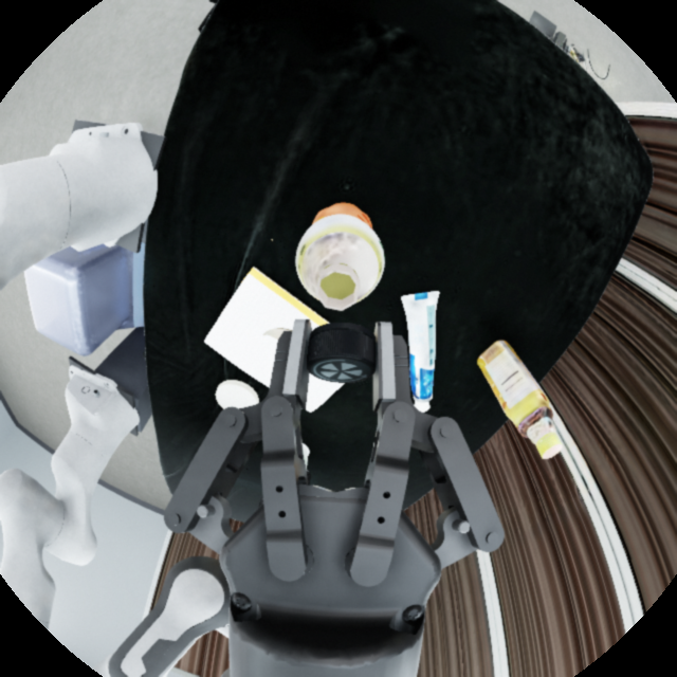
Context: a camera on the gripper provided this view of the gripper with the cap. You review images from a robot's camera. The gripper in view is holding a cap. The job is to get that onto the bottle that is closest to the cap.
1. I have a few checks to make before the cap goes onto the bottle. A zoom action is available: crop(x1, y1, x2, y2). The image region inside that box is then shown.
crop(260, 210, 430, 380)
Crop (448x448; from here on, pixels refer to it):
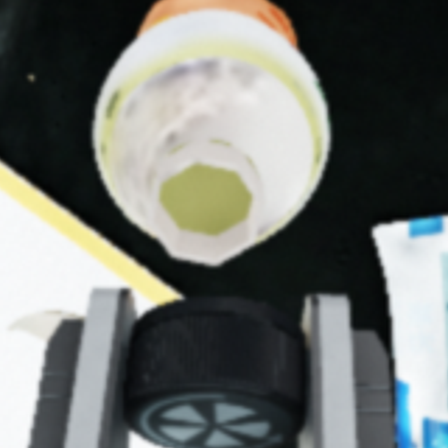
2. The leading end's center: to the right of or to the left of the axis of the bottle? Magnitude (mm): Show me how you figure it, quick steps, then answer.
Leading end at (217, 343), bottle at (205, 212)
Gap along the axis ≈ 36.4 mm
Pushed straight on, it lands at (220, 253)
Its miss has a component of 16.4 px right
Scale that way ≈ 4.61 px/mm
Offset = 16.4 / 4.61 = 3.6 mm
Final answer: Right, 3.6 mm
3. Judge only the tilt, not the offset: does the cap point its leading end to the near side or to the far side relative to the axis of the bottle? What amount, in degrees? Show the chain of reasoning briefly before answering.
If it were straight, the cap would be seen about 33° from end-on
It's seen about 61° from end-on
Its rear end leans 61 - 33 = 28° to the far side, so its leading end points to the near side
Final answer: Near side, 28 degrees
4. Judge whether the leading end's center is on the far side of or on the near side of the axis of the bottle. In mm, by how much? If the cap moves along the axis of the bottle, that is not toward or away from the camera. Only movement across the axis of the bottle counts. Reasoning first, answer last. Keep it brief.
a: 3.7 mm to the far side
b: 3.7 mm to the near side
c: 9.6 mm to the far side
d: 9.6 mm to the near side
Leading end at (217, 343), bottle at (205, 212)
Gap along the axis ≈ 36.4 mm
Pushed straight on, it lands at (220, 253)
Its miss has a component of 40.3 px to the far side
Scale that way ≈ 4.18 px/mm
Offset = 40.3 / 4.18 = 9.6 mm
Final answer: c
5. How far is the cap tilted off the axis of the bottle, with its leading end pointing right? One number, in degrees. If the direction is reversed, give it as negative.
0
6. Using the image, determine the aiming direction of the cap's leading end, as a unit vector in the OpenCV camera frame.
[0.05, -0.87, 0.49]
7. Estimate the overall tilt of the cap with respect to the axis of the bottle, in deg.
28 degrees
